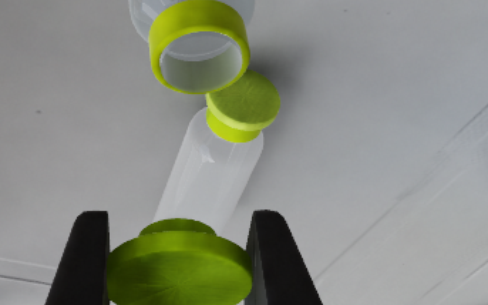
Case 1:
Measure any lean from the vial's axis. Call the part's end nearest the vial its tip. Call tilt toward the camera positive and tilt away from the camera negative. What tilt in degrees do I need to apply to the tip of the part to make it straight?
-4°
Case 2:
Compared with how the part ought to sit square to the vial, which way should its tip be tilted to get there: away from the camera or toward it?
Away from the camera
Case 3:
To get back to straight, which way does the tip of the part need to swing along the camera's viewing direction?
Away from the camera
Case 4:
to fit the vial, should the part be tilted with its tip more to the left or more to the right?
left
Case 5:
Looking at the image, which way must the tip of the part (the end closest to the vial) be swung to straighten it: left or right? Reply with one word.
left
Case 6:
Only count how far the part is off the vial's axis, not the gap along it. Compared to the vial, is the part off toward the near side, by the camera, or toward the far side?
Toward the near side, 0.7 mm.
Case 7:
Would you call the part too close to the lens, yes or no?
Yes
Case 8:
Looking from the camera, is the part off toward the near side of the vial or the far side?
Near side
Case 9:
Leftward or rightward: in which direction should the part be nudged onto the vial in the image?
Rightward
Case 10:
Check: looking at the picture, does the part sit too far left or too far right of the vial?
Too far left
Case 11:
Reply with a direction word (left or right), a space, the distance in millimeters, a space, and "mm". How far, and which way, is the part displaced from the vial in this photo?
left 6.1 mm
